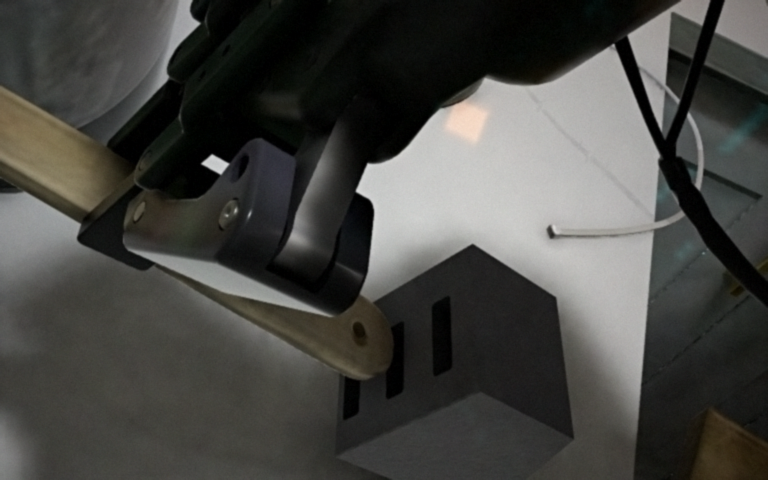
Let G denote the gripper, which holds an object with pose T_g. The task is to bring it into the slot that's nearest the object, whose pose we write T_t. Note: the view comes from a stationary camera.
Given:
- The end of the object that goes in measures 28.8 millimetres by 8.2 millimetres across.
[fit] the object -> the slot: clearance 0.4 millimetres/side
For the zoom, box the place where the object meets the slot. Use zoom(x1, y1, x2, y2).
zoom(260, 290, 420, 450)
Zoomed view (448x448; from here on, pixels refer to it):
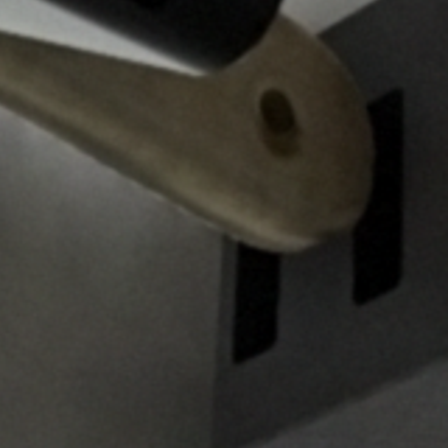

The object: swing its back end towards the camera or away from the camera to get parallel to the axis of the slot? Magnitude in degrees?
3.5° away

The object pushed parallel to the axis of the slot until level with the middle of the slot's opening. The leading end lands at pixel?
(380, 192)

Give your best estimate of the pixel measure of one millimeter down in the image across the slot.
7.8

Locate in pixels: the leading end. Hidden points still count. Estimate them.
(354, 179)

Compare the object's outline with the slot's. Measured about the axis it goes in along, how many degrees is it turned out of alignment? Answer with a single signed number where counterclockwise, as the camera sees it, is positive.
-4.4 degrees

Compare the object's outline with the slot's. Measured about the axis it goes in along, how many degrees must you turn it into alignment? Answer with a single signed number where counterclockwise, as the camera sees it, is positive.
+4.4 degrees

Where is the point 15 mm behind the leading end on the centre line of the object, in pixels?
(272, 132)

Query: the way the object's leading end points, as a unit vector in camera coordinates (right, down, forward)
[0.68, 0.46, 0.57]

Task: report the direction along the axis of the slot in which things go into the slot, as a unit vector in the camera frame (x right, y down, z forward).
[0.73, 0.44, 0.53]

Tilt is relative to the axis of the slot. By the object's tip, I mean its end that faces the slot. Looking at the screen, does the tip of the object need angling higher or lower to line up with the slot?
Higher

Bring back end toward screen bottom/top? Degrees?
Toward screen bottom, 2.4°

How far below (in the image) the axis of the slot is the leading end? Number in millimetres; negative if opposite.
-0.3

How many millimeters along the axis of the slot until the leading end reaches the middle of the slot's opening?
4.6 mm

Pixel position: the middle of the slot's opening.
(378, 194)

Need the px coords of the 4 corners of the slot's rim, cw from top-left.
(356, 110), (403, 84), (401, 285), (352, 309)
